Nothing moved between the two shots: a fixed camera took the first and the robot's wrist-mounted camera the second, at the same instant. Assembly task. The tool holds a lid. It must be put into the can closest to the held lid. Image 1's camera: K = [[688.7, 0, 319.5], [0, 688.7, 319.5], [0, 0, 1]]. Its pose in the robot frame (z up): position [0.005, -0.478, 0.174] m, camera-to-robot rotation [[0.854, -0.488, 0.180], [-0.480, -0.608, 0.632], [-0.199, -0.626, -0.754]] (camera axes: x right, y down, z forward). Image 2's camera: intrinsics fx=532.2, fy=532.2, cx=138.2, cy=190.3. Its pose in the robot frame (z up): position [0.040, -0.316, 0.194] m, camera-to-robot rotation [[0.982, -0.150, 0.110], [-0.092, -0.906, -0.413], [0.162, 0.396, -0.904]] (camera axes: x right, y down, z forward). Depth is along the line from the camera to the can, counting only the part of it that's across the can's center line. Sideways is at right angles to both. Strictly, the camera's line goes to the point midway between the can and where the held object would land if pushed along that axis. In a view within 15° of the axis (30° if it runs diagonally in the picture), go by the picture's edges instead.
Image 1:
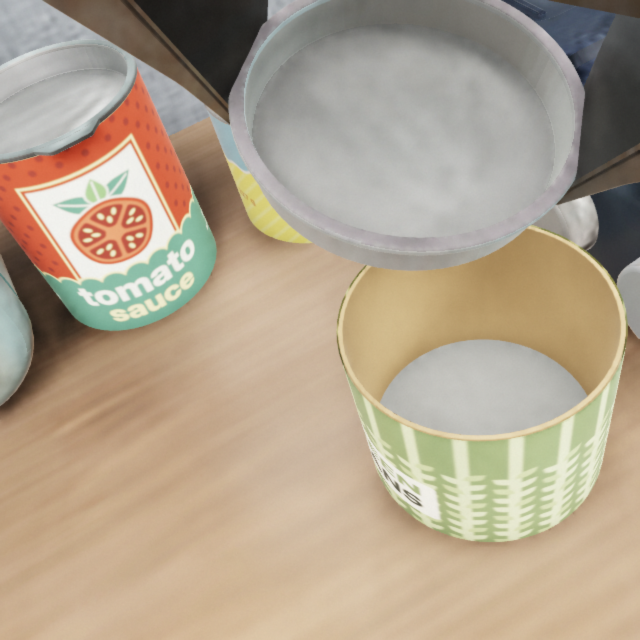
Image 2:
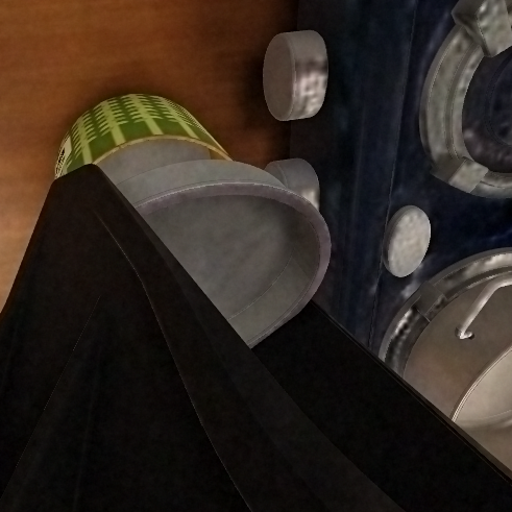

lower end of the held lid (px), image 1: (401, 138)
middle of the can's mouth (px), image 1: (474, 316)
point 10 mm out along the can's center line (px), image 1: (473, 286)
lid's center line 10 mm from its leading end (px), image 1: (409, 100)
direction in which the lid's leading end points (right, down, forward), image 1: [-0.02, 0.44, 0.90]
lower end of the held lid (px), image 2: (174, 262)
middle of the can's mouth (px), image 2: (159, 232)
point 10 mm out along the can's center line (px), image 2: (166, 248)
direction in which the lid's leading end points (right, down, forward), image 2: [-0.25, -0.65, 0.72]
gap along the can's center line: 42.1 mm
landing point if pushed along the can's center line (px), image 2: (143, 188)
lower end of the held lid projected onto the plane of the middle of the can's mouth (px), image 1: (421, 285)
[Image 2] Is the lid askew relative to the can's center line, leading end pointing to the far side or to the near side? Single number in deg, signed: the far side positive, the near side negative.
-19
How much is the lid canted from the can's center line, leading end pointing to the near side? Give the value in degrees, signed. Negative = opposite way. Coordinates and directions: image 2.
19
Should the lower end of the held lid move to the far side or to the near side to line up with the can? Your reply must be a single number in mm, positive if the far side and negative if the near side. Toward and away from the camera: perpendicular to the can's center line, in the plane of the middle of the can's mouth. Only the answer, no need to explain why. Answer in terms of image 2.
15.8
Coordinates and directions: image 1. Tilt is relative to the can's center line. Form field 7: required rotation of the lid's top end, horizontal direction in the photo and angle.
Left, 13°
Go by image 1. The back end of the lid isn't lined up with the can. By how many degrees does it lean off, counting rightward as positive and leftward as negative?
+13°
